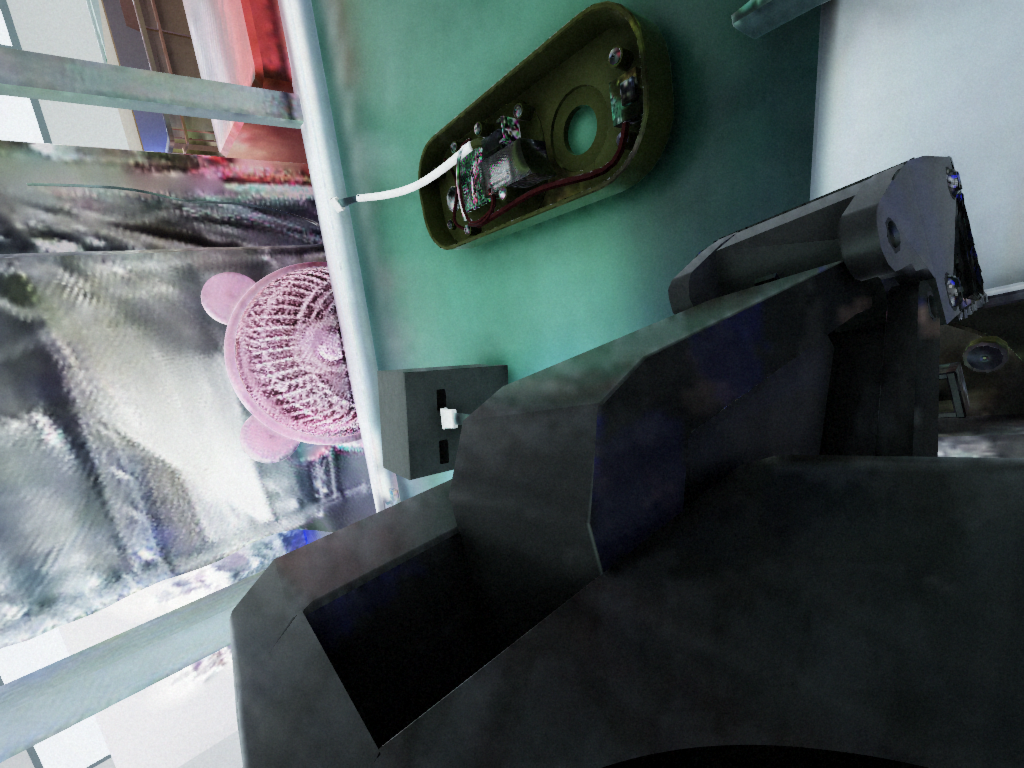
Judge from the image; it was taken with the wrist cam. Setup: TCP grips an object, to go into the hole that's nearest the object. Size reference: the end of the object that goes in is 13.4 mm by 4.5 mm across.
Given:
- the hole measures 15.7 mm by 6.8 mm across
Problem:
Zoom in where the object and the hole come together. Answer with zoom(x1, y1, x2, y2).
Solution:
zoom(390, 350, 500, 460)
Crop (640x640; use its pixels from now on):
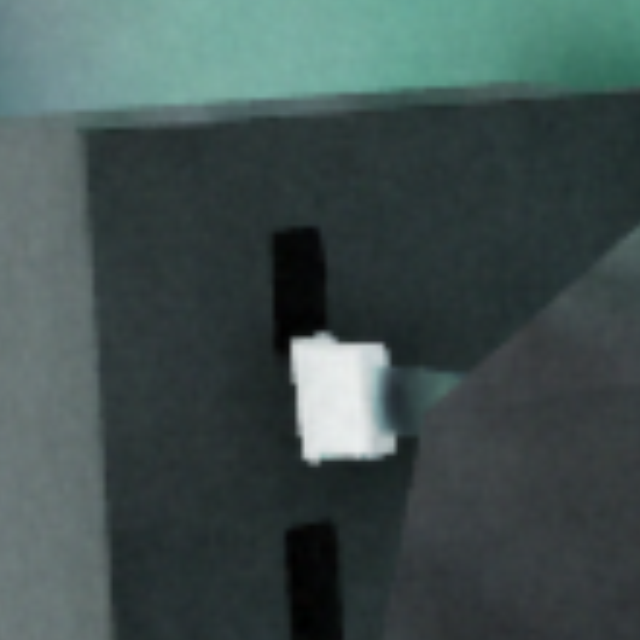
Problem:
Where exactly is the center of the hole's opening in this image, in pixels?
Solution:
[300, 298]
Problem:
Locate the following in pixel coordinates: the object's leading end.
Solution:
[309, 399]
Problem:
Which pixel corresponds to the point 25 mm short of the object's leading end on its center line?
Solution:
[432, 382]
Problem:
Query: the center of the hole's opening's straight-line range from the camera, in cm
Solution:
28.4 cm
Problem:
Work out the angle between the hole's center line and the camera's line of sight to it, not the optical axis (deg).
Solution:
31°
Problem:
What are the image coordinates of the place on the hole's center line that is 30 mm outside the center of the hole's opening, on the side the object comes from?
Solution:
[449, 322]
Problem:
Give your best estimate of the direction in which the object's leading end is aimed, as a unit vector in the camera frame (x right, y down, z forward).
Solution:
[-0.62, 0.13, 0.78]
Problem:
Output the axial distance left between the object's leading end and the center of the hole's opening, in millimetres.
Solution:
7 mm
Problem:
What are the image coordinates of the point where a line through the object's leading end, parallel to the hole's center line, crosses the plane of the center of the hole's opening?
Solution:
[275, 391]
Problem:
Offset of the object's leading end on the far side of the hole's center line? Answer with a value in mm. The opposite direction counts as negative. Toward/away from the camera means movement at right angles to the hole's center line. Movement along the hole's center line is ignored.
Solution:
-1
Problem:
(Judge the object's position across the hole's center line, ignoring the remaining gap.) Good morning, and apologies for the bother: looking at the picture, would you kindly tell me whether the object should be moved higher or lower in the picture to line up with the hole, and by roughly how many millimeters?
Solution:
Higher, by 11 mm
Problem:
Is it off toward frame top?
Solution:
No
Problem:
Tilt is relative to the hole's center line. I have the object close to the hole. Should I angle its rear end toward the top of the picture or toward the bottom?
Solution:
Bottom
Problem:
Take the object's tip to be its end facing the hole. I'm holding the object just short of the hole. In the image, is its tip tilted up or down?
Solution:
Down
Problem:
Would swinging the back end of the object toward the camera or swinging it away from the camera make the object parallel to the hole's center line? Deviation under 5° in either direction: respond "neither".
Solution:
neither
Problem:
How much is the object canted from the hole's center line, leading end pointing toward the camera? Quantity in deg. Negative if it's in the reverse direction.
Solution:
-3
